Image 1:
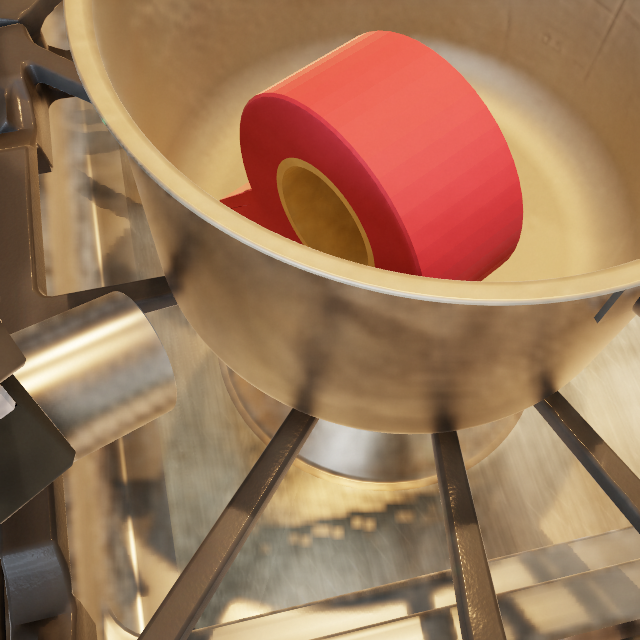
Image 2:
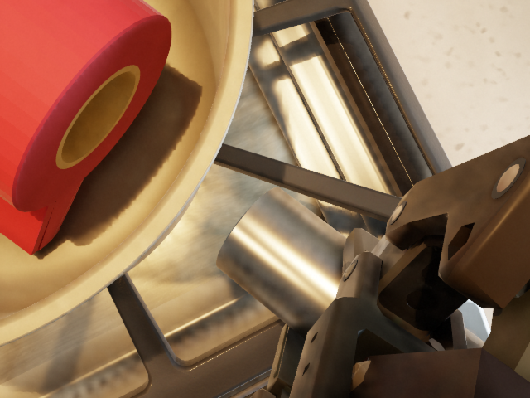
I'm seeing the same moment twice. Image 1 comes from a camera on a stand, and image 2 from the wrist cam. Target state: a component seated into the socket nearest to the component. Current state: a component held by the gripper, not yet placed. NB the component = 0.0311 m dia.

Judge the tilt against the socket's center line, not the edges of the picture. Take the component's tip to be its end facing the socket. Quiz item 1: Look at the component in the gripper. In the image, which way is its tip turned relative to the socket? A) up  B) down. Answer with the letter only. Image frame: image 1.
B
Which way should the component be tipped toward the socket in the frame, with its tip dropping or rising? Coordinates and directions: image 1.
rising
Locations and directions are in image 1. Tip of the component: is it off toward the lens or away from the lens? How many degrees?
Away from the lens, 11°
